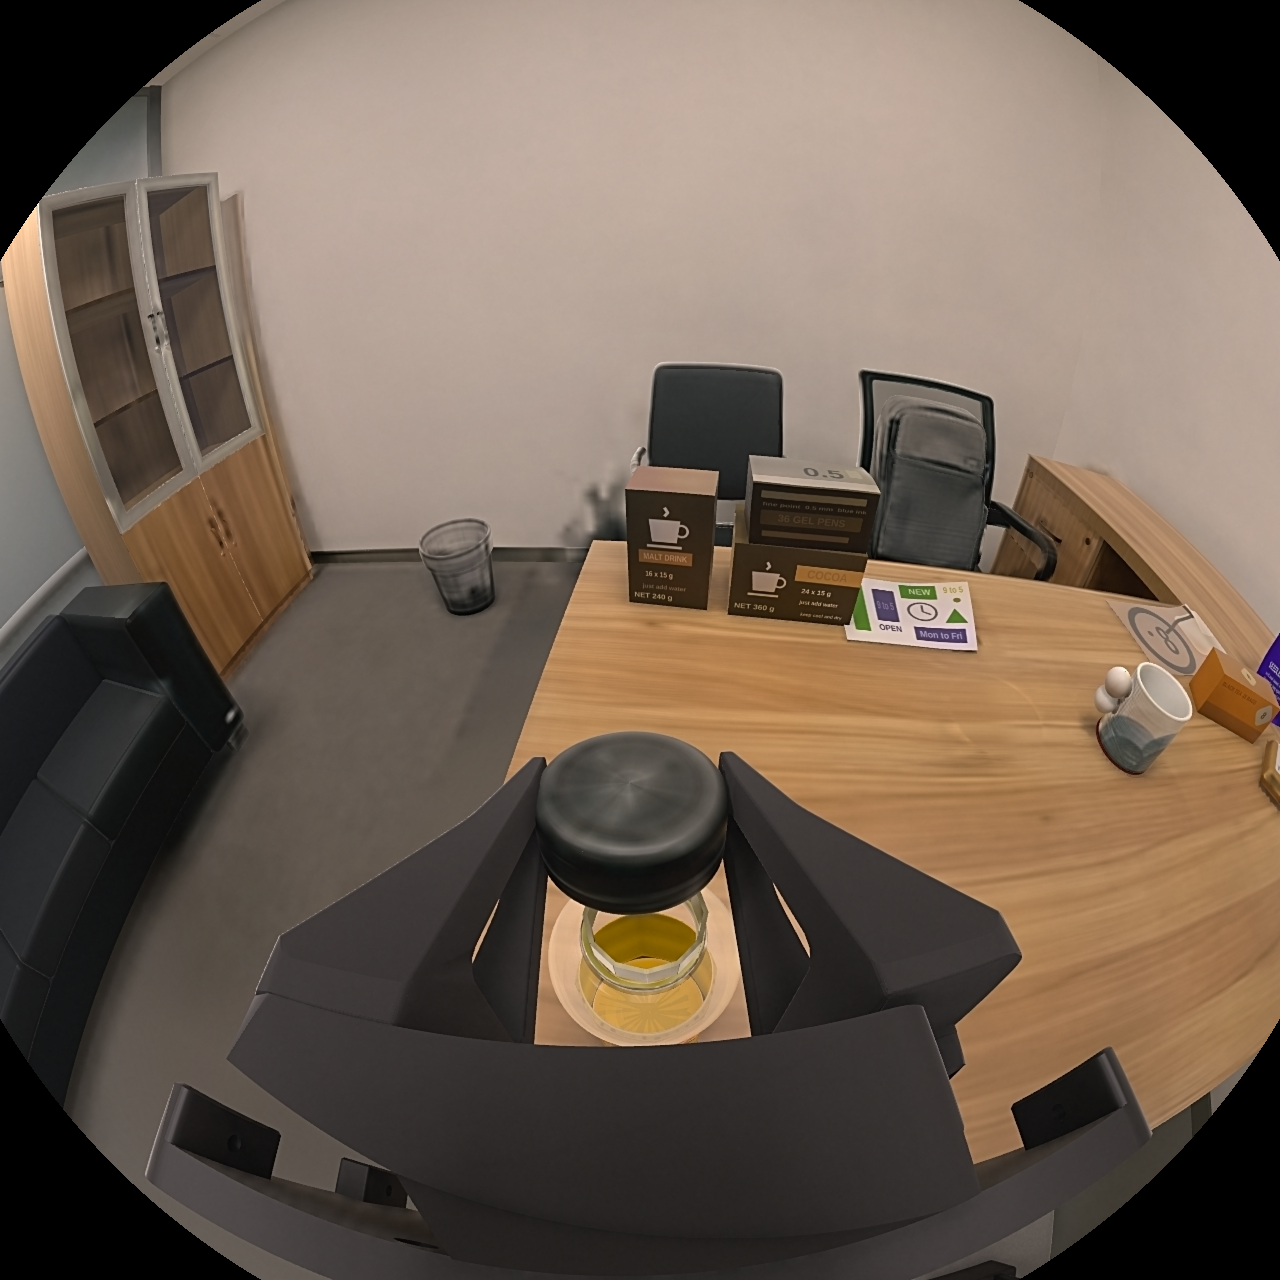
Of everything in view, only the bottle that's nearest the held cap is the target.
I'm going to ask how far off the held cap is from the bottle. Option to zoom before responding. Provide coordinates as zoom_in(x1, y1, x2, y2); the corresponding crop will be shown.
zoom_in(470, 770, 810, 1110)
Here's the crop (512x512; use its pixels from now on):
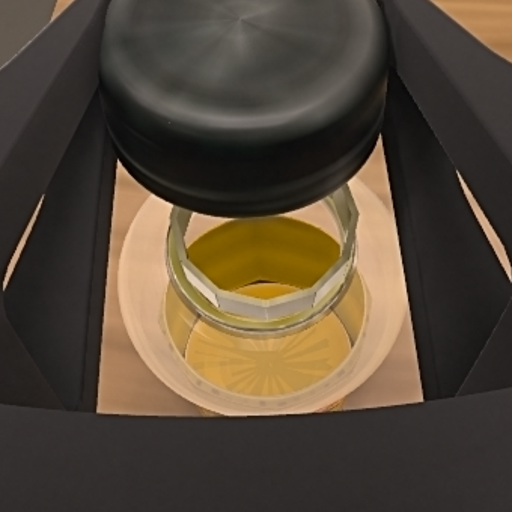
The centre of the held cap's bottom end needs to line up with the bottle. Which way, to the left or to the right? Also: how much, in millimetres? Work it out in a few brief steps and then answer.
Leading end at (244, 106), bottle at (264, 218)
Gap along the axis ≈ 38.7 mm
Pushed straight on, it lands at (250, 192)
Its miss has a component of 12.3 px to the left
Scale that way ≈ 5.25 px/mm
Offset = 12.3 / 5.25 = 2.3 mm
Final answer: 2.3 mm right
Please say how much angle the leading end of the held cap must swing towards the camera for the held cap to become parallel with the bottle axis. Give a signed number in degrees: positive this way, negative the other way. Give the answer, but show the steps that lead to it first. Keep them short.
Leading end at (244, 106)
10 mm back along its center line: (241, 60)
If it were straight, that would be at (242, 74)
The difference has a component of 15.0 px further from the camera
At about 6.05 px/mm, that's 15.0 / 6.05 = 2.5 mm
Its top leans asin(2.5 / 10) = 14° that way, so its leading end points nearer to the camera
Final answer: -14
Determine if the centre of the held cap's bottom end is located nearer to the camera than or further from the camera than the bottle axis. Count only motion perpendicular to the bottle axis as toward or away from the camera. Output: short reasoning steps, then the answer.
Leading end at (244, 106), bottle at (264, 218)
Gap along the axis ≈ 38.7 mm
Pushed straight on, it lands at (250, 192)
Its miss has a component of 25.8 px further from the camera
Scale that way ≈ 4.74 px/mm
Offset = 25.8 / 4.74 = 5.4 mm
Final answer: further
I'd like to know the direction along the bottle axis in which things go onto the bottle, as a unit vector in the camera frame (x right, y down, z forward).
[0.02, 0.75, 0.66]
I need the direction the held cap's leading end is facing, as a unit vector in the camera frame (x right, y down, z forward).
[0.02, 0.89, 0.45]
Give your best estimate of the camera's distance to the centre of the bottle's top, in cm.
15.3 cm
